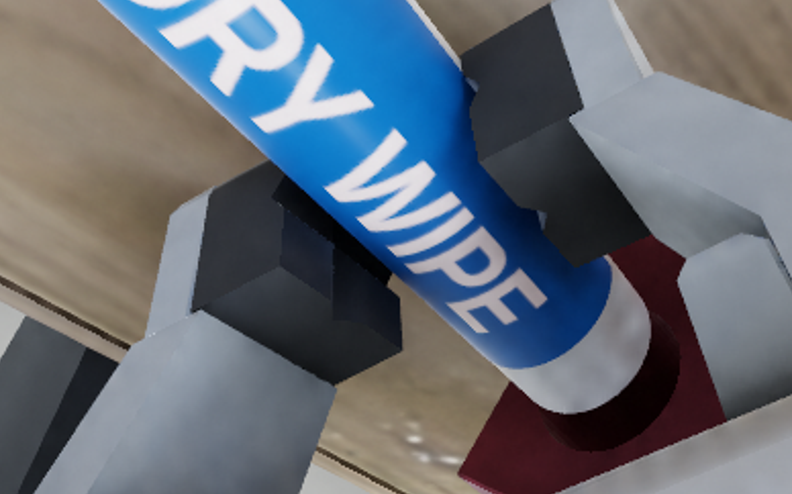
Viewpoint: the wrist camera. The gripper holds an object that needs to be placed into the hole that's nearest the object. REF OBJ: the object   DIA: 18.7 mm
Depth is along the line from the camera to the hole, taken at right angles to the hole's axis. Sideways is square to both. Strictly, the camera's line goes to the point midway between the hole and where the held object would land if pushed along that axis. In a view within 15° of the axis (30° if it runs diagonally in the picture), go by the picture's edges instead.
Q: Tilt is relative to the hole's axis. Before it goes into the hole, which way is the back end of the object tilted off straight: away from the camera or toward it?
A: The back end is tilted 4° toward the camera.
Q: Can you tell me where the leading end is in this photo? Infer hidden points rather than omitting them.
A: [584, 345]
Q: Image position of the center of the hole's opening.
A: [607, 375]
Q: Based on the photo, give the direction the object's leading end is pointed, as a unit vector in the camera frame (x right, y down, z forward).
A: [0.46, 0.64, 0.61]
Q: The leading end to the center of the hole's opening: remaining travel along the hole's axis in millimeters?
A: 7 mm
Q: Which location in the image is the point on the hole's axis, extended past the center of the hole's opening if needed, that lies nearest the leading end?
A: [582, 348]
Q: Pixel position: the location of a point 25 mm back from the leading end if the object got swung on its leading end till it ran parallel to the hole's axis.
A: [472, 224]
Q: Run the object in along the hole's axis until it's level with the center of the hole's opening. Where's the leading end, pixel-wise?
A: [609, 372]
